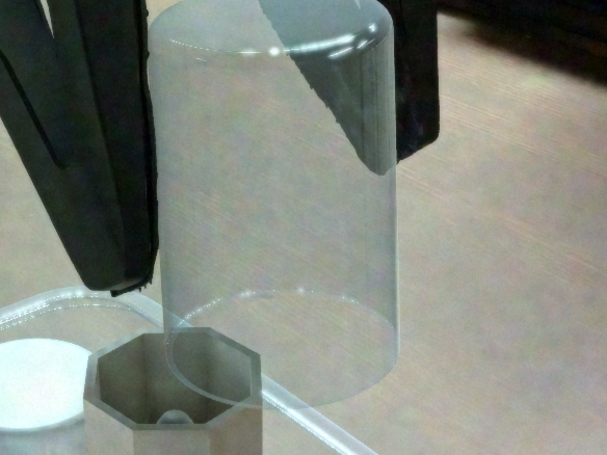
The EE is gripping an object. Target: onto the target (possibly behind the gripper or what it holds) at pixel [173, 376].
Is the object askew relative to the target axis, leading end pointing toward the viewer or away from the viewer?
toward

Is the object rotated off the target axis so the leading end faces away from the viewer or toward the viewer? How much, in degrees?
toward, 3.4°

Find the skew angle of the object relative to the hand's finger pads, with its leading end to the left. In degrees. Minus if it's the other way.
0.1

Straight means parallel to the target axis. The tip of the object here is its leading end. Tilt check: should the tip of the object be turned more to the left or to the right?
left

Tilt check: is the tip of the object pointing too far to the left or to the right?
right

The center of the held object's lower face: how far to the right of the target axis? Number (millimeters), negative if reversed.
14.8

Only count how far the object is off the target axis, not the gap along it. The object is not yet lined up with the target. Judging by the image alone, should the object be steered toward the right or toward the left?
Toward the left
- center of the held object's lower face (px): (281, 345)
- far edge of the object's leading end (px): (277, 289)
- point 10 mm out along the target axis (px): (170, 315)
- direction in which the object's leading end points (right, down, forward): [0.09, 0.90, 0.44]
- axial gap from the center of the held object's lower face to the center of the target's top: 4.6 mm
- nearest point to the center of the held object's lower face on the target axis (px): (172, 348)
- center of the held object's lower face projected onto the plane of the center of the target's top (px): (281, 373)
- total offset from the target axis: 14.8 mm
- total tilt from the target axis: 4.0°
